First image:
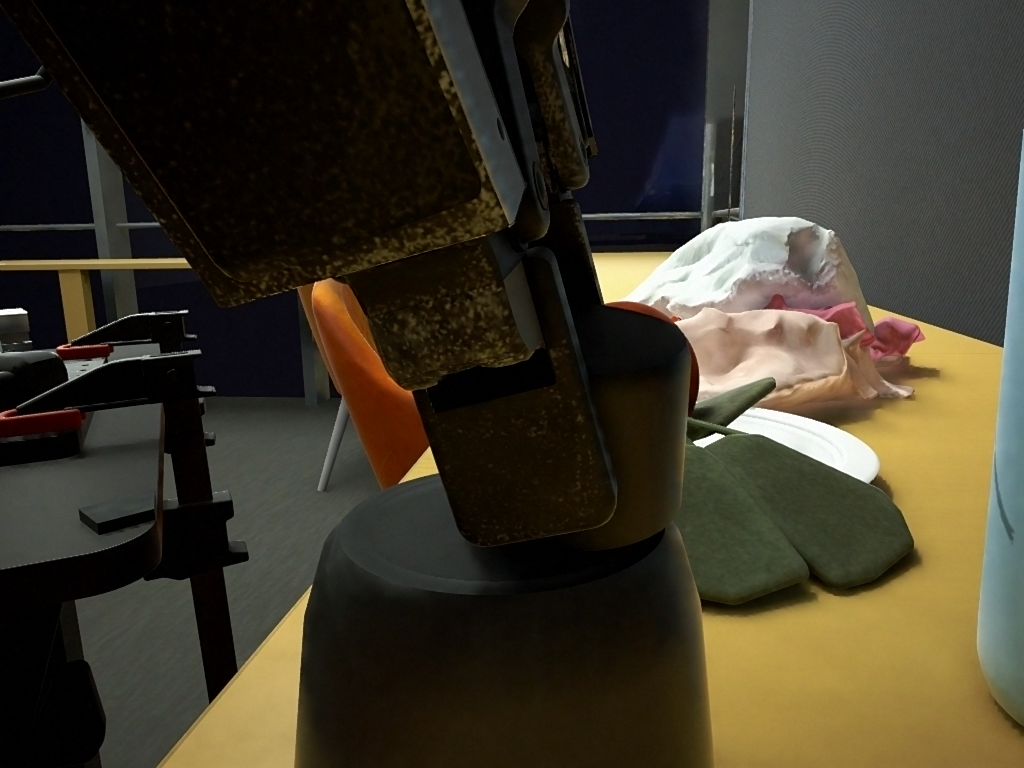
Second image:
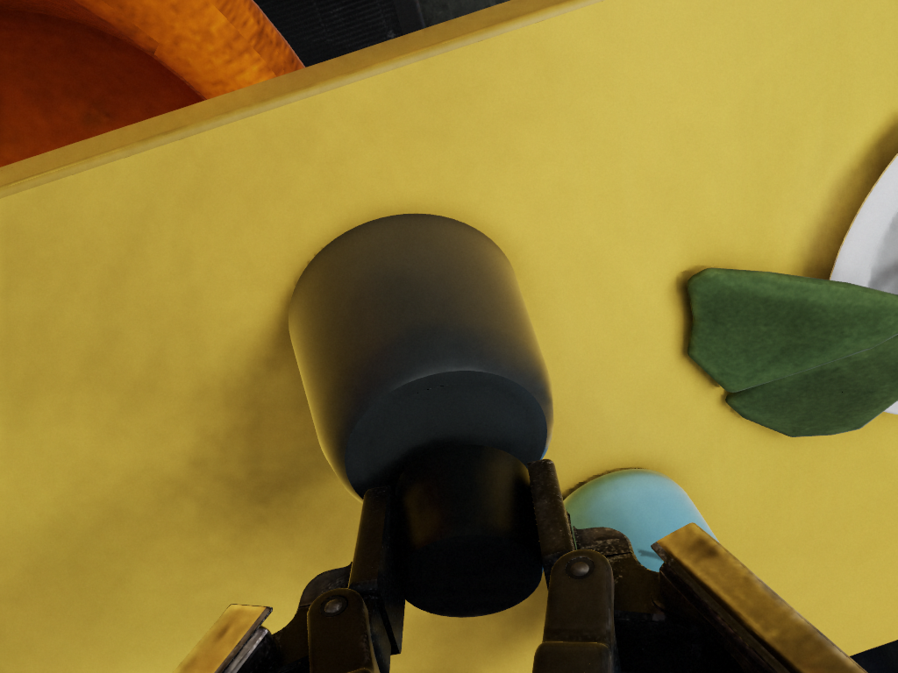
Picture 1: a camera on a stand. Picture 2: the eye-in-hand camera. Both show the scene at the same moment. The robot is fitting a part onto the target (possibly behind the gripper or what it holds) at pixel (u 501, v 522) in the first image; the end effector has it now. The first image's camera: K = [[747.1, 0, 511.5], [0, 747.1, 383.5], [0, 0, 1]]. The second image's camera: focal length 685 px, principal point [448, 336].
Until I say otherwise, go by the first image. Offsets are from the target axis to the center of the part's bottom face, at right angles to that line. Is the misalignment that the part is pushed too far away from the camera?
No

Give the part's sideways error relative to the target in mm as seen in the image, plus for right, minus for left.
+11 mm

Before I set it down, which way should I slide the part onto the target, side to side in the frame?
Left

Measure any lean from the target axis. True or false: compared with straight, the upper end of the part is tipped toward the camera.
True

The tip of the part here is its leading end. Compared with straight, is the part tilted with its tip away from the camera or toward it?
It's tilted with its tip away from the camera.
